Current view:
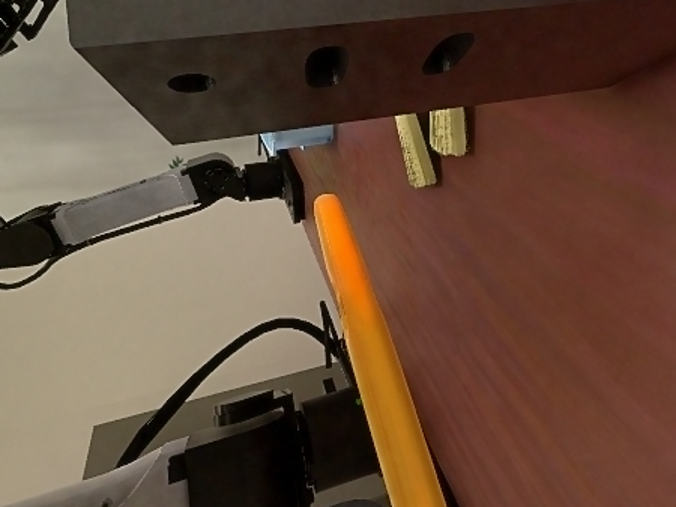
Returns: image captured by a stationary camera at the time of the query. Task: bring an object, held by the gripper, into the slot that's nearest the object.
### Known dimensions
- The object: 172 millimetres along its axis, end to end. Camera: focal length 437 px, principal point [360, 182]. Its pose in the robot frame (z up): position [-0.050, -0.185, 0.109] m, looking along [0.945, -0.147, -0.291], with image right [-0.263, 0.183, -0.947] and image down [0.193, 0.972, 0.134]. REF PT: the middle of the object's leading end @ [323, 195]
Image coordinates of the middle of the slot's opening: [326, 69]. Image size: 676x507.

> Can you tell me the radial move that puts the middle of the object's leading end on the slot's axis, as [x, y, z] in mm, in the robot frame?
[3.4, 0.0, -5.2]

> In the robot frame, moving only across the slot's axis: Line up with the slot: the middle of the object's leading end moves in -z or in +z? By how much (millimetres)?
-z, 5.2 mm
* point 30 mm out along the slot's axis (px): [356, 235]

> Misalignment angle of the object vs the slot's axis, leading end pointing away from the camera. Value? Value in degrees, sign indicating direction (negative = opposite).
0

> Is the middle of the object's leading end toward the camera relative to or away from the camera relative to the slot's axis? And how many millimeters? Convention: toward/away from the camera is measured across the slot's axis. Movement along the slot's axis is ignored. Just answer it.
toward, 4.5 mm

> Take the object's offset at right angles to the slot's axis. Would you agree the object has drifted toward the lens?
Yes
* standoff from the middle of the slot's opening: 22.8 mm

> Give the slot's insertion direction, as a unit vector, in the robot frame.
[0.00, -1.00, 0.00]
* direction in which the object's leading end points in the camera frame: [-0.30, -0.94, 0.15]
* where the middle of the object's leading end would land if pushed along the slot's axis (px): [300, 62]

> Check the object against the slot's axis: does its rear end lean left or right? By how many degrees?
right, 7°

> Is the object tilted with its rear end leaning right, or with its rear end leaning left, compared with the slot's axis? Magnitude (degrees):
right, 7°
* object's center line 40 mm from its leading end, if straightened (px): [370, 462]
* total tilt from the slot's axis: 7°
